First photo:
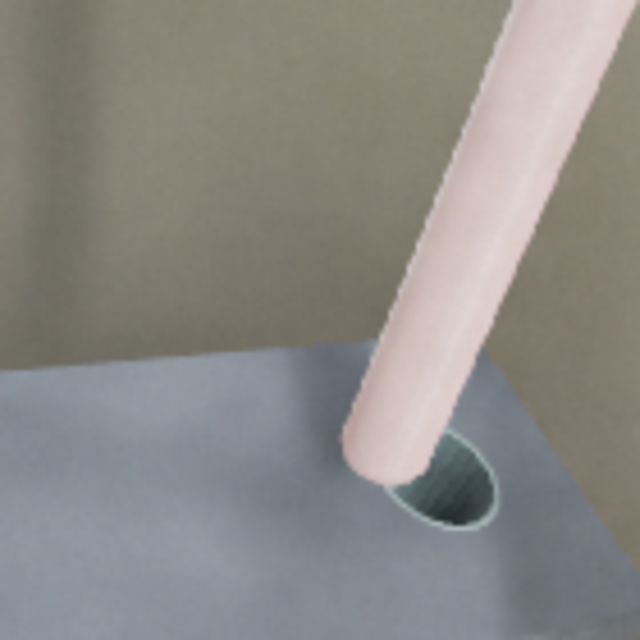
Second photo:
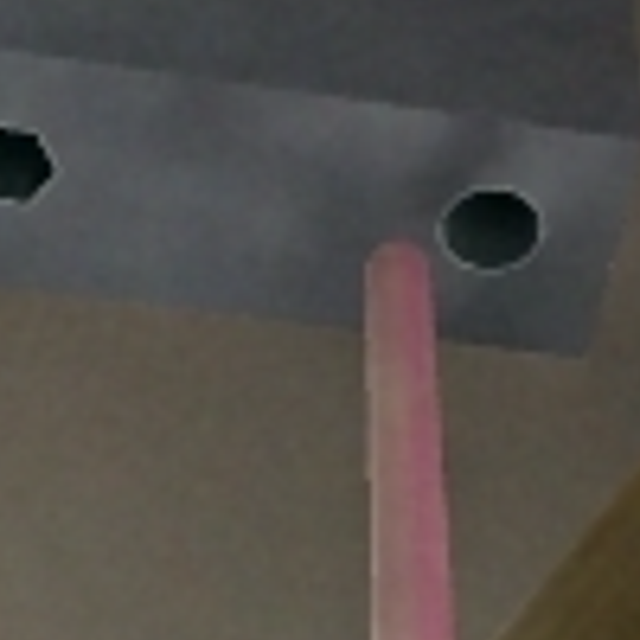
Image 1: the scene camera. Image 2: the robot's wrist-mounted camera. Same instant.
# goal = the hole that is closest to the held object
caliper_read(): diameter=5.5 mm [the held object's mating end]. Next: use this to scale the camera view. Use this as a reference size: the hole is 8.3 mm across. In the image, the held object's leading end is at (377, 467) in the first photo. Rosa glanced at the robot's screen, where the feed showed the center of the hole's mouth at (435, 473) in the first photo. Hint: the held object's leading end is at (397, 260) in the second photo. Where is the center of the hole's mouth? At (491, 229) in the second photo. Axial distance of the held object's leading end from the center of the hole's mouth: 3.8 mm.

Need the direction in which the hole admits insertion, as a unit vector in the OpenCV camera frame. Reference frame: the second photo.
[-0.07, -0.80, 0.59]

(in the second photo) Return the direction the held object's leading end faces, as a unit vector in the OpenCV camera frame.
[-0.07, -0.68, 0.73]

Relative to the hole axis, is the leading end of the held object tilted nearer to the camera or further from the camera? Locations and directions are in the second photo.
Further

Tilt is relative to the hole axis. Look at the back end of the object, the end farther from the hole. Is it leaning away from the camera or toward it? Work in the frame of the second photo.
Toward it

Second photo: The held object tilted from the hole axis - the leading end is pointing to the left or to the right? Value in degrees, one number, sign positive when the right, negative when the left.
0

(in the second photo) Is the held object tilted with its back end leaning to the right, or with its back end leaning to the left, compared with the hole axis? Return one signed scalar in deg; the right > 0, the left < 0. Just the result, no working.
0

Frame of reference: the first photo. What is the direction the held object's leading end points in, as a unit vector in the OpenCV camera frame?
[-0.39, 0.76, 0.52]

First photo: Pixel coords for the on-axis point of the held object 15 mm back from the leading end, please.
(466, 257)

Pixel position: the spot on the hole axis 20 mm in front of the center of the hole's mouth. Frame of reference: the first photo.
(600, 250)

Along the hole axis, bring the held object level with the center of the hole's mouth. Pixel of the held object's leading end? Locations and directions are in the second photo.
(396, 231)

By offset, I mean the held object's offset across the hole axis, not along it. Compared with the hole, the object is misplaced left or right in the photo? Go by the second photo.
Left

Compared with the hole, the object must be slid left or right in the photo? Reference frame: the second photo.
Right

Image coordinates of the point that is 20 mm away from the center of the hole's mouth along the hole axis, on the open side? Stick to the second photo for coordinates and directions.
(504, 390)

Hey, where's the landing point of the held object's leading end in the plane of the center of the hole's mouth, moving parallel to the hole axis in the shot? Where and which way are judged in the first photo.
(348, 507)

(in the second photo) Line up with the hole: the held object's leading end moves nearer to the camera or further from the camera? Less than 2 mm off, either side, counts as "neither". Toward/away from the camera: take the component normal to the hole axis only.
neither

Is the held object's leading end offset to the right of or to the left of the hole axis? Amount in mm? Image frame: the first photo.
Left, 3.1 mm

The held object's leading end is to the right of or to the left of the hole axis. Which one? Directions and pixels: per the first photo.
Left
